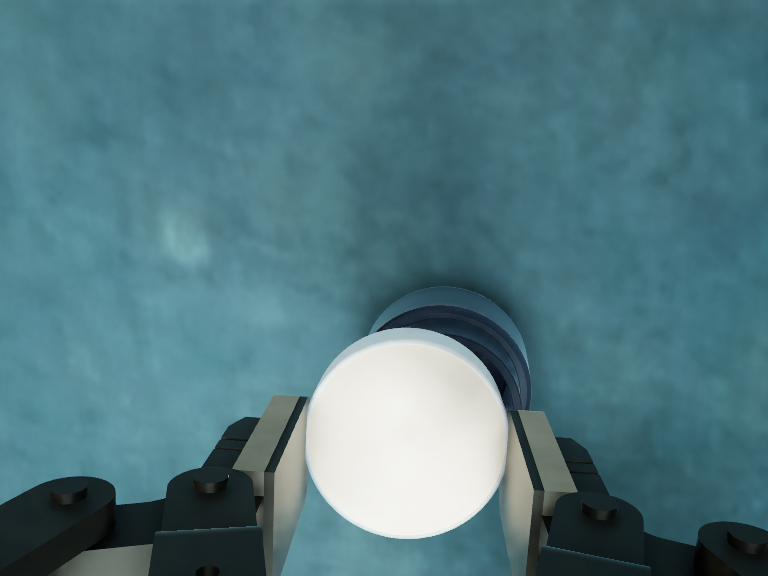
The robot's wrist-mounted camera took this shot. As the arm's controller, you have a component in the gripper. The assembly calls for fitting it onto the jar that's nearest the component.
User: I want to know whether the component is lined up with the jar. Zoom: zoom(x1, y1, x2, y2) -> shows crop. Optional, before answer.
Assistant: zoom(240, 216, 600, 576)
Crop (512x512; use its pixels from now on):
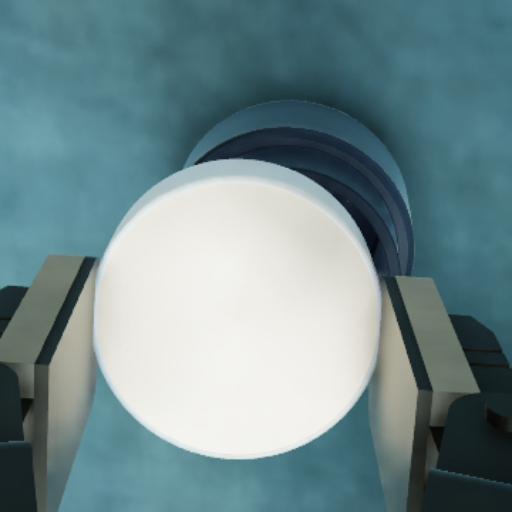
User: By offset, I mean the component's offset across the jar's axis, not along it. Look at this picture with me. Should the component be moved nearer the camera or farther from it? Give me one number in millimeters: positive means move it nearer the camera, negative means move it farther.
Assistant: -1 mm
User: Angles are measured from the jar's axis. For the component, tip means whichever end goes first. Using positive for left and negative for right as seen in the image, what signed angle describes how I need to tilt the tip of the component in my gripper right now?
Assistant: -3°
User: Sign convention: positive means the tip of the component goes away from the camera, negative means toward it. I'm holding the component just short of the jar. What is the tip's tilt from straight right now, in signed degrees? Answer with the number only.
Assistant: 8
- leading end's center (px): x=237, y=293
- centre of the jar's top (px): x=283, y=278
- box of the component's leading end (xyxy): [101, 158, 375, 424]
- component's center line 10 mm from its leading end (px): x=236, y=315
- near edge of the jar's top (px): x=301, y=167
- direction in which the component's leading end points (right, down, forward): [0.05, -0.14, 0.99]
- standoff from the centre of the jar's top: 11 mm
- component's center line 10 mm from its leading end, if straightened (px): x=231, y=324
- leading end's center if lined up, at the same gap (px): x=279, y=307
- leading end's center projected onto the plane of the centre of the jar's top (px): x=243, y=265
